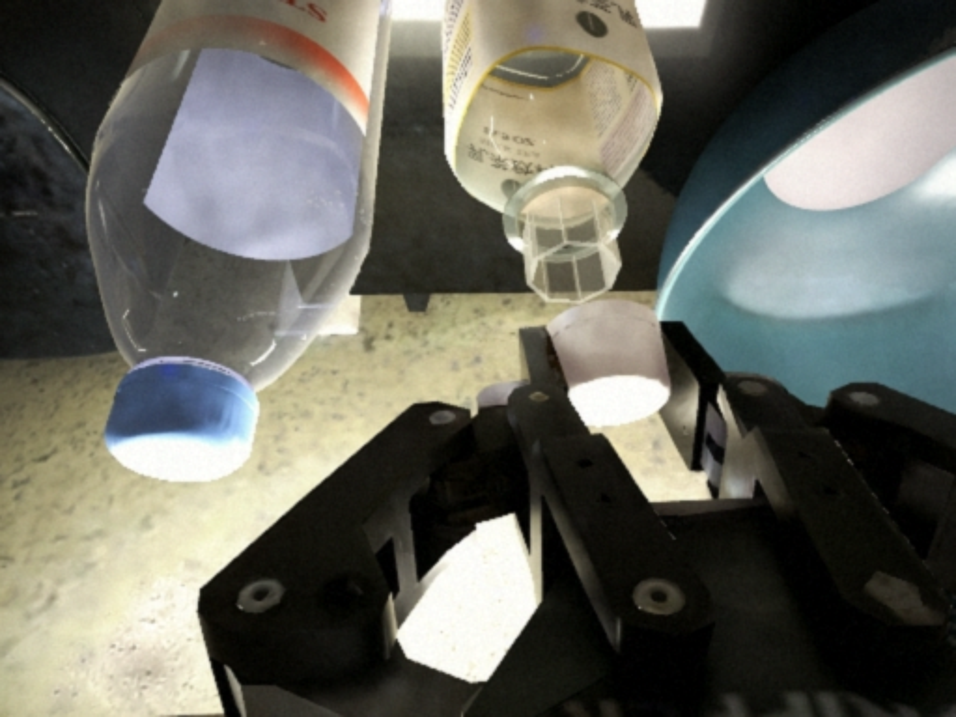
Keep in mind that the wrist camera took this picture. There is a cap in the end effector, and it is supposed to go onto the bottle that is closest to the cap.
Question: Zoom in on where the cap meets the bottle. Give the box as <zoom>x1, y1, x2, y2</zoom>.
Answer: <zoom>450, 150, 720, 420</zoom>
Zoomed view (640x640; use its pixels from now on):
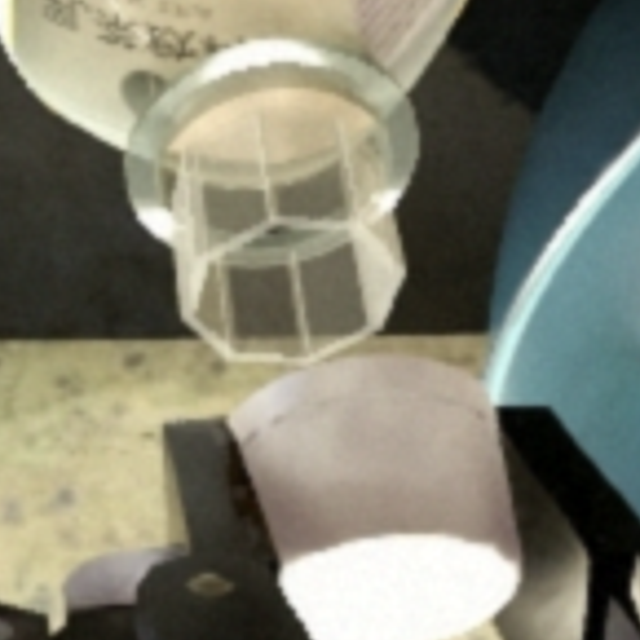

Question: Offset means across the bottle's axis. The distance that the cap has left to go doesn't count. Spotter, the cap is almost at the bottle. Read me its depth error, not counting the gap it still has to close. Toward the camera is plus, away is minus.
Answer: -11 mm

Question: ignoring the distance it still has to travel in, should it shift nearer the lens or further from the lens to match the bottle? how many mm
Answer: nearer the lens, 11 mm

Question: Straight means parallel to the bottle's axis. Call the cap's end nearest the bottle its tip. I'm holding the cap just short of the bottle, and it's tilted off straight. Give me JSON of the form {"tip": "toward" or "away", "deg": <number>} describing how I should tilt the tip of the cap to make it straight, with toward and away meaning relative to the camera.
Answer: {"tip": "away", "deg": 4}
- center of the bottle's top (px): [291, 294]
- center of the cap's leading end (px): [355, 433]
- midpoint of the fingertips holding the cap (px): [349, 497]
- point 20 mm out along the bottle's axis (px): [314, 446]
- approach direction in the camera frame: [-0.03, -0.82, 0.57]
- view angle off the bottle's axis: 49 deg
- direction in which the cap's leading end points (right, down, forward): [-0.04, -0.86, 0.51]
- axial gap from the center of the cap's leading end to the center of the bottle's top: 11 mm
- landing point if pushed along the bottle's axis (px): [341, 353]
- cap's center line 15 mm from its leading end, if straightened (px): [376, 551]
